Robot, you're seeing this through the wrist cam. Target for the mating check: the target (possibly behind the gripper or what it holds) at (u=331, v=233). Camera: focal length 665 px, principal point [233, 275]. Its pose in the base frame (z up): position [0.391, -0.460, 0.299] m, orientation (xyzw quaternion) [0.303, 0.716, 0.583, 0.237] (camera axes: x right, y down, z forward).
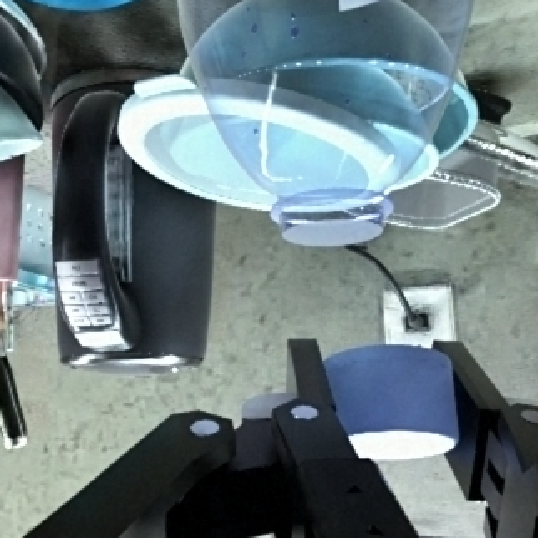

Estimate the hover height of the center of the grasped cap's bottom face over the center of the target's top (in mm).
33.5 mm
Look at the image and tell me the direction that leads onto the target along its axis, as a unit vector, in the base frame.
[0.00, 0.00, -1.00]
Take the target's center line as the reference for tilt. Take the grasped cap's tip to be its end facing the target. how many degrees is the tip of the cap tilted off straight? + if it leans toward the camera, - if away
-15°
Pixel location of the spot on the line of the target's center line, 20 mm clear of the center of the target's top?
[335, 312]
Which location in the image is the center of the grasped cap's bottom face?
[383, 366]
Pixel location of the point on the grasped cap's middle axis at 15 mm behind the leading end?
[389, 430]
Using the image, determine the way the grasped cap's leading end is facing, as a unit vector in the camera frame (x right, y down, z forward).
[0.02, -0.89, 0.45]
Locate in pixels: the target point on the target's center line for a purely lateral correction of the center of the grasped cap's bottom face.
[338, 368]
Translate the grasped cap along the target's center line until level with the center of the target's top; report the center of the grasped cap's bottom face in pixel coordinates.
[375, 228]
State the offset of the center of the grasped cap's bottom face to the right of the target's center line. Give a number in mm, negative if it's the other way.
10.6
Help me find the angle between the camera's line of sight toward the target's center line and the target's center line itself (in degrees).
75°
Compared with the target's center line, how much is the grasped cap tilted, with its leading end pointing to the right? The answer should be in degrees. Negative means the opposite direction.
-1
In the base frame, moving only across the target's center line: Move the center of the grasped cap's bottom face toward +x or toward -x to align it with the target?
+x
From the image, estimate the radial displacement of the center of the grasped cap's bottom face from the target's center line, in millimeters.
10.9 mm
